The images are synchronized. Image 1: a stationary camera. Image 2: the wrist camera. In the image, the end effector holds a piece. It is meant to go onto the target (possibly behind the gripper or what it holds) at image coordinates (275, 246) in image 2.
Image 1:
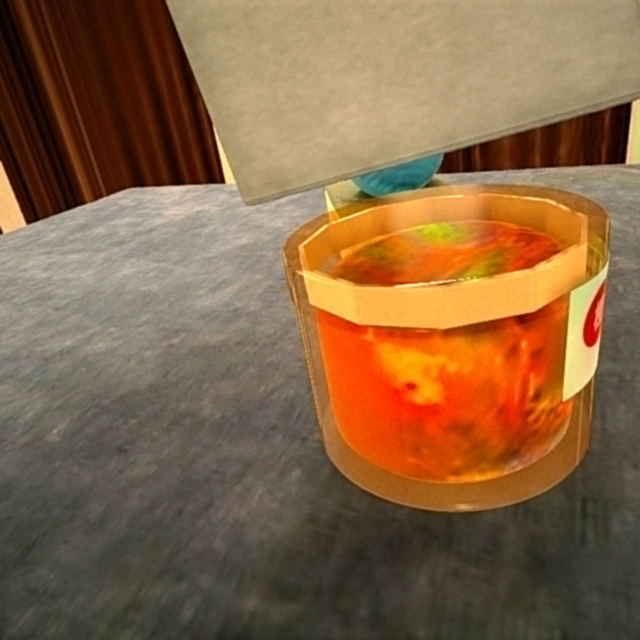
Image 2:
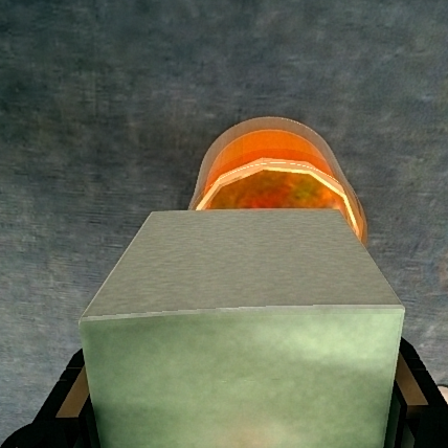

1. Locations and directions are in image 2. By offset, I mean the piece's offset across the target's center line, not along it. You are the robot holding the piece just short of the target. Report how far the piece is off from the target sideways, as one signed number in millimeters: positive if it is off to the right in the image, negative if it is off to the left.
-13.0 mm

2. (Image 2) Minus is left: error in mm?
-13.0 mm

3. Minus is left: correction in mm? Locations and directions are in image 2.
13.0 mm

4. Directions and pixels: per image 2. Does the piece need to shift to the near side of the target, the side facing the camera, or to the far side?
near

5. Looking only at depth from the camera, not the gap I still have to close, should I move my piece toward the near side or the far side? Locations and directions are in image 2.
Toward the near side.

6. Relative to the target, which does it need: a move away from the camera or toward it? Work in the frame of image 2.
toward

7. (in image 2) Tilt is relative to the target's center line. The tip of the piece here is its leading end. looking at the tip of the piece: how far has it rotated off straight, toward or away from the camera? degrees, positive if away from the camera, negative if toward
+9°

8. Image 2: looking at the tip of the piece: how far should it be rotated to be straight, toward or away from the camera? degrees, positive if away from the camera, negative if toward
-9°

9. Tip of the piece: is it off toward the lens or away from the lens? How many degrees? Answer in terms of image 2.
Away from the lens, 9°
